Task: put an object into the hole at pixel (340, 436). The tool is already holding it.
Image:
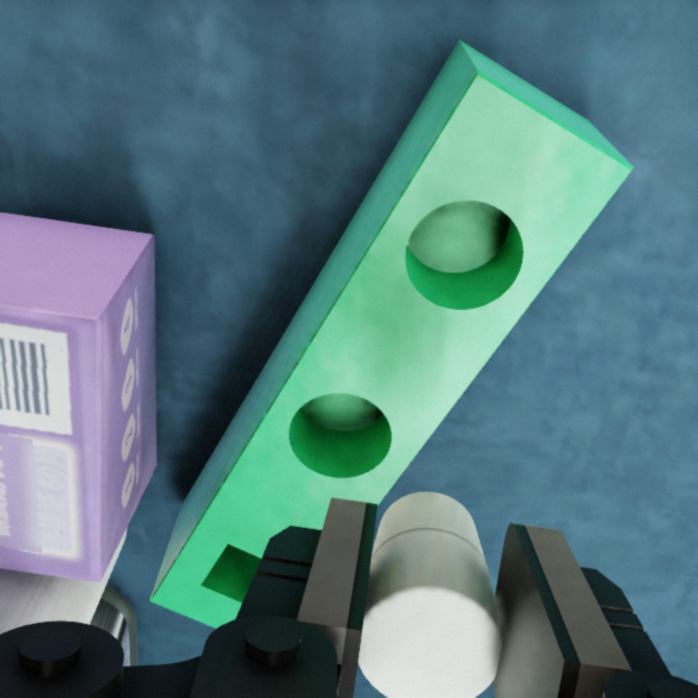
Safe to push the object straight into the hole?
No. Tilt the object's tail end 3° right and 10° away from the camera, pivoting on its leading end. Move the object 17 mm left and 4 mm away from the camera. Then push it straight in.

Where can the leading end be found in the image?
[427, 533]

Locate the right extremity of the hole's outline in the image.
[391, 437]

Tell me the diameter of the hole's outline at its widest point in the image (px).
103 px

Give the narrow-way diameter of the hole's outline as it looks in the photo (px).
84 px

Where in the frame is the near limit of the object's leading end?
[428, 489]

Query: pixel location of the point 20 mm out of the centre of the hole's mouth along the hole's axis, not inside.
[335, 497]

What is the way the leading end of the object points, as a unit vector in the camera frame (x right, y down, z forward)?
[0.09, -0.32, 0.94]

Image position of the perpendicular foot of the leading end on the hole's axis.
[331, 549]

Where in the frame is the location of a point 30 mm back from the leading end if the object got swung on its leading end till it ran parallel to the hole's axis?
[437, 681]

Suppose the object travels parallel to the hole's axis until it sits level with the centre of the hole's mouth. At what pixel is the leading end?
[419, 422]

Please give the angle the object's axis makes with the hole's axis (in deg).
11°
